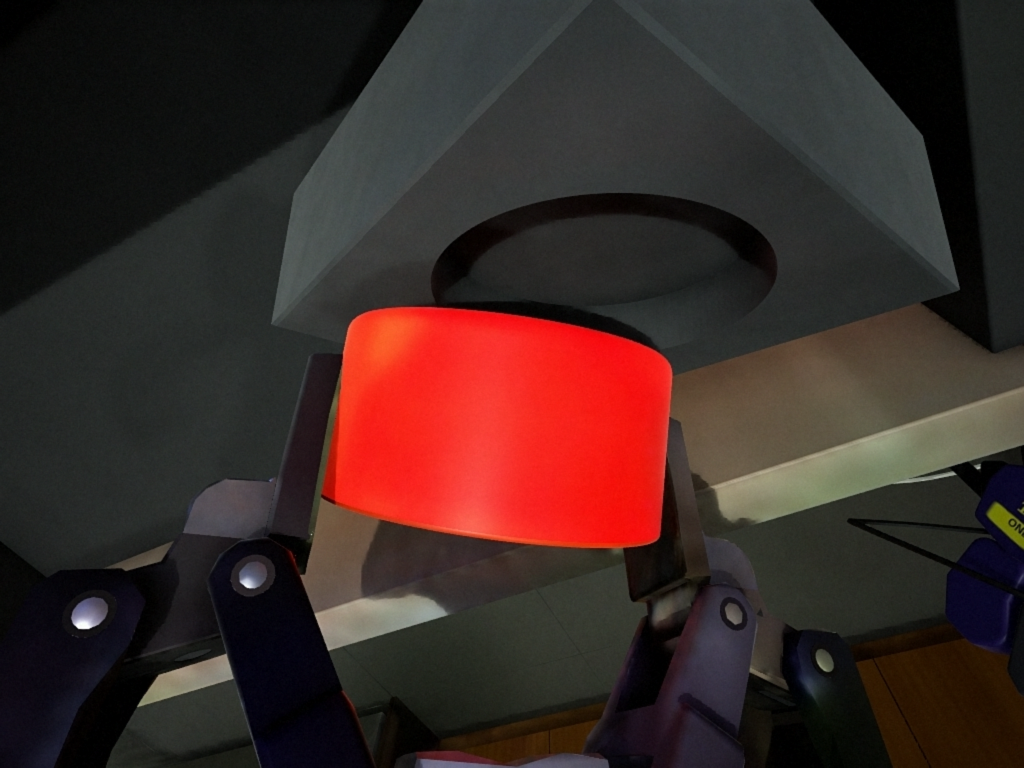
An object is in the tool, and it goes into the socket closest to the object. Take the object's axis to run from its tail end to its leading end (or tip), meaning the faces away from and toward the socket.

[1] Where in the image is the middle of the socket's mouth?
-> [596, 296]

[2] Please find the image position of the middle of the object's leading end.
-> [511, 343]

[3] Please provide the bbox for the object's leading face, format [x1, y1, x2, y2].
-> [354, 303, 670, 369]

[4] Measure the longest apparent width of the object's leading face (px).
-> 320

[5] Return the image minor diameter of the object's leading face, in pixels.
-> 50

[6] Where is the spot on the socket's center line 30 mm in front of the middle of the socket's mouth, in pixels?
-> [599, 435]

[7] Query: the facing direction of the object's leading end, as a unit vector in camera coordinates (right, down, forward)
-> [0.14, -0.99, 0.08]

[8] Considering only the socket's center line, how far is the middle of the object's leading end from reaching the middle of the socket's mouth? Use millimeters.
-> 8.9 mm

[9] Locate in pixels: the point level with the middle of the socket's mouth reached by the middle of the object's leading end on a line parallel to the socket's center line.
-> [512, 306]

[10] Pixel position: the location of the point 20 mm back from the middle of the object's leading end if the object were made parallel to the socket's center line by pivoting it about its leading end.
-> [509, 433]

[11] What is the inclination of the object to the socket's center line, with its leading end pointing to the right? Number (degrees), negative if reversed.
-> 7.2

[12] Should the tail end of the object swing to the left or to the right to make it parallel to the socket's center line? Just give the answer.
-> Right

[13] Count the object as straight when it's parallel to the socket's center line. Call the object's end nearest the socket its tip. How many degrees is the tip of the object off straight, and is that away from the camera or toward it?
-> 13.2°, toward the camera

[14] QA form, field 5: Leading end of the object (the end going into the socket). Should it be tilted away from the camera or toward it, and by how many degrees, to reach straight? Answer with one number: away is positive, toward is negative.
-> 13.2°

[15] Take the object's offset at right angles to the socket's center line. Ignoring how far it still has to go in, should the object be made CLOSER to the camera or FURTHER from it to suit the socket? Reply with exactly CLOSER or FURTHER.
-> CLOSER

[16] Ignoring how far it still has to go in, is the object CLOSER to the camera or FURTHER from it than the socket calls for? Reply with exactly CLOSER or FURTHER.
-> FURTHER

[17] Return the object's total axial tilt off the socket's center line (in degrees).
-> 15.0
